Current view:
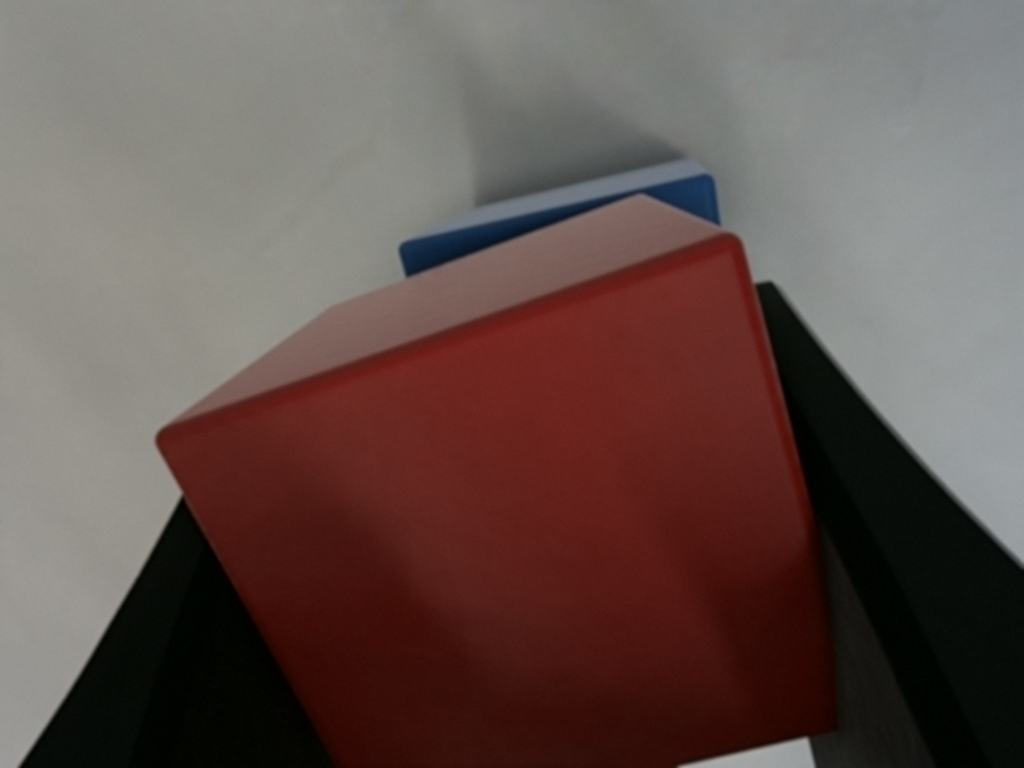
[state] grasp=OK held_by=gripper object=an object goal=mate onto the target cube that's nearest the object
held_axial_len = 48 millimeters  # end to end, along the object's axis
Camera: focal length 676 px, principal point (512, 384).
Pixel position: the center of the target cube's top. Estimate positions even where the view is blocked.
(576, 364)
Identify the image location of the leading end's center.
(533, 396)
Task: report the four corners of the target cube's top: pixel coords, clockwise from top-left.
(391, 243), (715, 170), (757, 482), (469, 513)
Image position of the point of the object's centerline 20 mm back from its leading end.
(531, 451)
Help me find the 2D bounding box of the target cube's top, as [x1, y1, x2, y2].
[391, 170, 757, 513]
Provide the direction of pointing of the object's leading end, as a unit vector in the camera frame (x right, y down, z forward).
[0.05, -0.32, 0.95]
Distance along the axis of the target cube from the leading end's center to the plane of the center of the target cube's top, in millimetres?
7.3 mm
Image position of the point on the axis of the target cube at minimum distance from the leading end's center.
(571, 380)
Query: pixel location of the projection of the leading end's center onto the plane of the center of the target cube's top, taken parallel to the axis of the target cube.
(541, 379)
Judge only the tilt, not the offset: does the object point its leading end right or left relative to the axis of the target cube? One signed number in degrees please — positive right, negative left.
-7
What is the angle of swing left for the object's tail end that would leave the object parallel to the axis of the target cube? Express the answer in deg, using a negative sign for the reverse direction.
7
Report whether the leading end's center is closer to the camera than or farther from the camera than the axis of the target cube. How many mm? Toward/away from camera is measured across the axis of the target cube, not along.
4.5 mm farther
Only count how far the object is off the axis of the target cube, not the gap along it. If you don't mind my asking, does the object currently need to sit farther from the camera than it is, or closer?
closer
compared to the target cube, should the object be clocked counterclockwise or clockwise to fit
clockwise
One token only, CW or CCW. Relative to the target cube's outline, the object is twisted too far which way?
CCW
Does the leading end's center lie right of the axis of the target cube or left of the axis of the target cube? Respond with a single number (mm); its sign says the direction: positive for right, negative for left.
-4.4
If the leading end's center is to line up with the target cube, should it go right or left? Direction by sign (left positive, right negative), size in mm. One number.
-4.4
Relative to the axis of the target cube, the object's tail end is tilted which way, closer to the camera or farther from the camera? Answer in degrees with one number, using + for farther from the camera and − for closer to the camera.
-5
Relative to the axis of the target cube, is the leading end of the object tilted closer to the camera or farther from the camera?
Farther
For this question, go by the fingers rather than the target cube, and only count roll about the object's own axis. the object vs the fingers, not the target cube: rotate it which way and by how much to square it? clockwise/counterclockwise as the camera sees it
clockwise, 9°
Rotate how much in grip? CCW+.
-9°
